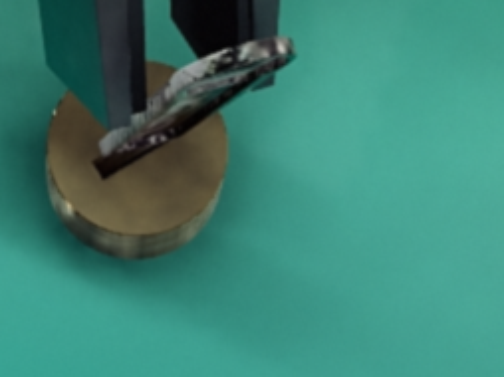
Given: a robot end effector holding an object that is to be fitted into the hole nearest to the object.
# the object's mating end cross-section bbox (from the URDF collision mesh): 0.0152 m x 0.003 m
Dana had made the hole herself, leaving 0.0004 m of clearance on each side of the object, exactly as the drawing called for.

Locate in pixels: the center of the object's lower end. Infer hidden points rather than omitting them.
[140, 139]

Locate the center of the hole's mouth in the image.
[137, 146]

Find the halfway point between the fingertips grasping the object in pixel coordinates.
[159, 69]

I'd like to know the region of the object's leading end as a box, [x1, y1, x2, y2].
[98, 120, 181, 158]

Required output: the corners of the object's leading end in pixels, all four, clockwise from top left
[98, 141], [176, 120], [181, 137], [103, 158]

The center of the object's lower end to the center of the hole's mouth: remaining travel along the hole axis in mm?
Unclear when looking along the axis: about 0 to 24 mm. A side view would settle it.

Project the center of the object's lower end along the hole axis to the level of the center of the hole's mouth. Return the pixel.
[139, 144]

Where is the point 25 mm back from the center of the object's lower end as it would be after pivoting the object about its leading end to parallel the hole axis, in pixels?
[144, 103]

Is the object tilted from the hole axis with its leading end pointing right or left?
left

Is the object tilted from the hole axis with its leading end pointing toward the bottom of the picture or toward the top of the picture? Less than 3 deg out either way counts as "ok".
ok

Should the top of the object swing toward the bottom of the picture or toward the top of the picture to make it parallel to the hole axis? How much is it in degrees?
1 deg down

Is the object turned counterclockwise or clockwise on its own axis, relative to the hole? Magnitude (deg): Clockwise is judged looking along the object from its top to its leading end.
13 deg clockwise

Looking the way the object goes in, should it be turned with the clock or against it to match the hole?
Against it
